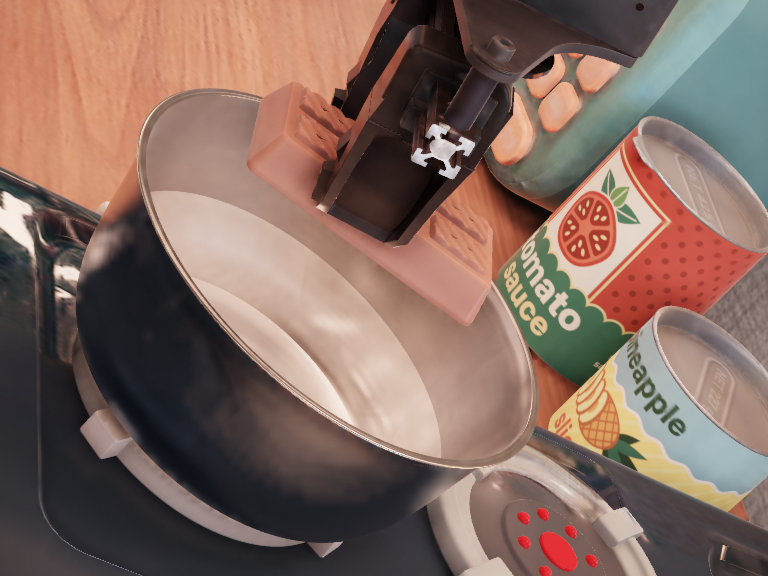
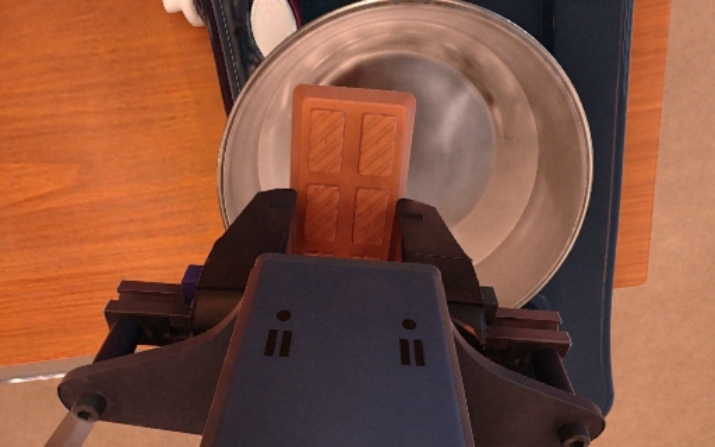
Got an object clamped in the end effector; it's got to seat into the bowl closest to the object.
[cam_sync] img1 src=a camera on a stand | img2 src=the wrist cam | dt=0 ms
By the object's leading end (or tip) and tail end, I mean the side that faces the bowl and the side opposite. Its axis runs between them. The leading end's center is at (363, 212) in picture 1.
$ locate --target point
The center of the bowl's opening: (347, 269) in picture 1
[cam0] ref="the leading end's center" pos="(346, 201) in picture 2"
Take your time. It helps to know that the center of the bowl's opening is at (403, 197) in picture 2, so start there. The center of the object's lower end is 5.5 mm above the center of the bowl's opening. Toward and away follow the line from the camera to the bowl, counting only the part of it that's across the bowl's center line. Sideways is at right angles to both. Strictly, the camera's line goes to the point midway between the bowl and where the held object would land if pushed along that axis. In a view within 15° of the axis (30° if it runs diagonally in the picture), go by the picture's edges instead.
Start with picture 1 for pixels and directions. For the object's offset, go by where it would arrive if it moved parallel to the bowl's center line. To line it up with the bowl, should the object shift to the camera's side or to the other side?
the camera's side
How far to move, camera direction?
16.9 mm toward the camera.
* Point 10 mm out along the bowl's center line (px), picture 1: (373, 241)
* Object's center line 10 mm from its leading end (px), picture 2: (346, 212)
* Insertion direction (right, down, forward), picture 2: [0.00, -0.40, 0.92]
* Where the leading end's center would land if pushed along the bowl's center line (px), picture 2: (347, 195)
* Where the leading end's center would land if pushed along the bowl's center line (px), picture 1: (349, 228)
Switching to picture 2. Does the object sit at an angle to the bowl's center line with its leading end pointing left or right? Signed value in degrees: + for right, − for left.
-1
